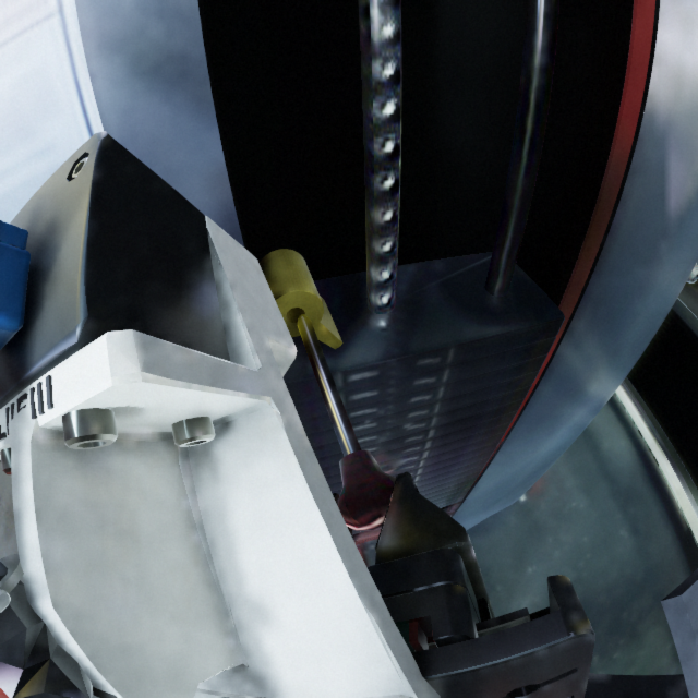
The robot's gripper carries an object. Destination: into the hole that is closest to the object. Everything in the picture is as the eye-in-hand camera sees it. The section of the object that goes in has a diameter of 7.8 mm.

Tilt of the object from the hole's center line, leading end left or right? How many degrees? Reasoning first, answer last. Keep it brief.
Leading end at (302, 317)
50 mm back along its center line: (327, 386)
If it were straight, that would be at (324, 383)
The difference has a component of 1.7 px right
At about 2.1 px/mm, that's 1.7 / 2.1 = 0.8 mm
Its back end leans asin(0.8 / 50) = 1° that way, so its leading end points left
Answer: 1 deg left
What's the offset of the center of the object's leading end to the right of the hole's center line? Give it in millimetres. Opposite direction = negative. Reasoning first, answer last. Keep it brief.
Leading end at (302, 317), hole at (295, 315)
Gap along the axis ≈ 3.0 mm
Pushed straight in, it lands at (300, 313)
Its miss has a component of 5.6 px right
Scale that way ≈ 1.74 px/mm
Offset = 5.6 / 1.74 = 3.2 mm
Answer: 3.2
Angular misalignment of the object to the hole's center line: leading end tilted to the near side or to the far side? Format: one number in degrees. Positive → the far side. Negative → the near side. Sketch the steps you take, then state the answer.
If it were straight, the object would be seen about 41° from end-on
It's seen about 45° from end-on
Its back end leans 45 - 41 = 4° to the far side, so its leading end points to the near side
Answer: -4
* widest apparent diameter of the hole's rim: 20 px
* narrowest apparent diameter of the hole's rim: 15 px
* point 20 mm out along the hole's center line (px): (302, 338)
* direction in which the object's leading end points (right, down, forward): [-0.33, -0.73, 0.61]
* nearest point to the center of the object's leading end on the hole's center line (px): (296, 318)
